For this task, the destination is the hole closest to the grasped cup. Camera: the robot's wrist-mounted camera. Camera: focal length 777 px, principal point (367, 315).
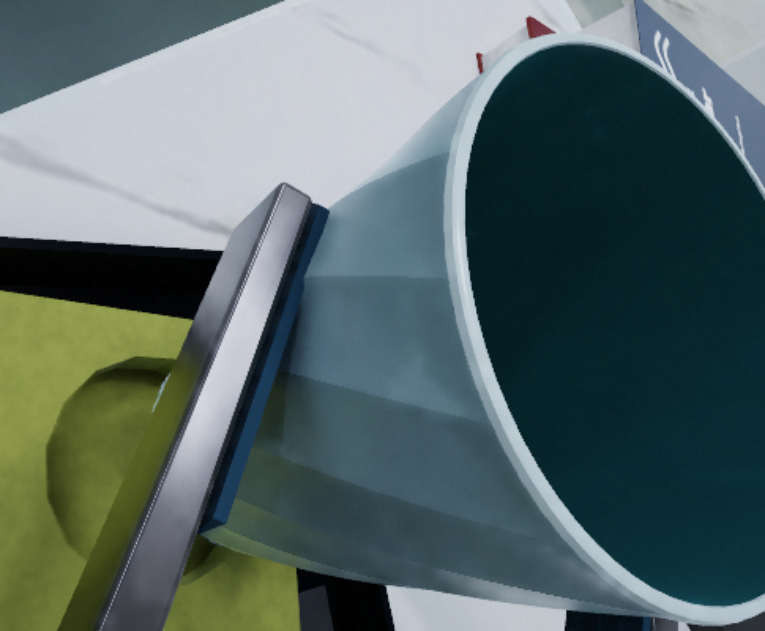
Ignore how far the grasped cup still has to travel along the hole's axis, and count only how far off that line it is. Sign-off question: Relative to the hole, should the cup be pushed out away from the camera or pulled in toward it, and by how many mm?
In toward the camera, 13.4 mm
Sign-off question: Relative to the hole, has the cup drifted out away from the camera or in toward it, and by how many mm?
Out away from the camera, 13.4 mm
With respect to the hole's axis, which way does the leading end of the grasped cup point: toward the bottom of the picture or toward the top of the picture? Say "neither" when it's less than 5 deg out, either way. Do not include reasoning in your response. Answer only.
neither
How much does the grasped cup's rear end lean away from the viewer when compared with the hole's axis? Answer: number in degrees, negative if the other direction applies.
-6.9
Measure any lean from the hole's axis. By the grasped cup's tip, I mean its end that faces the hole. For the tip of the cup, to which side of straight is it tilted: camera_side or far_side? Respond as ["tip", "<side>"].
["tip", "far_side"]
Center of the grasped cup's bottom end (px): (256, 438)
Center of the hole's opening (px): (162, 467)
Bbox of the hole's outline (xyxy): [46, 357, 259, 590]
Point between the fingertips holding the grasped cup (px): (473, 334)
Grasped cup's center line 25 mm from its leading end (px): (304, 422)
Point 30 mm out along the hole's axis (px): (219, 447)
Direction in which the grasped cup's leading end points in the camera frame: [-0.58, 0.27, 0.77]
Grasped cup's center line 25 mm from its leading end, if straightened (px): (314, 418)
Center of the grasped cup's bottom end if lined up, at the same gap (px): (214, 449)
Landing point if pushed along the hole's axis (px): (203, 456)
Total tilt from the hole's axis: 6.9 deg
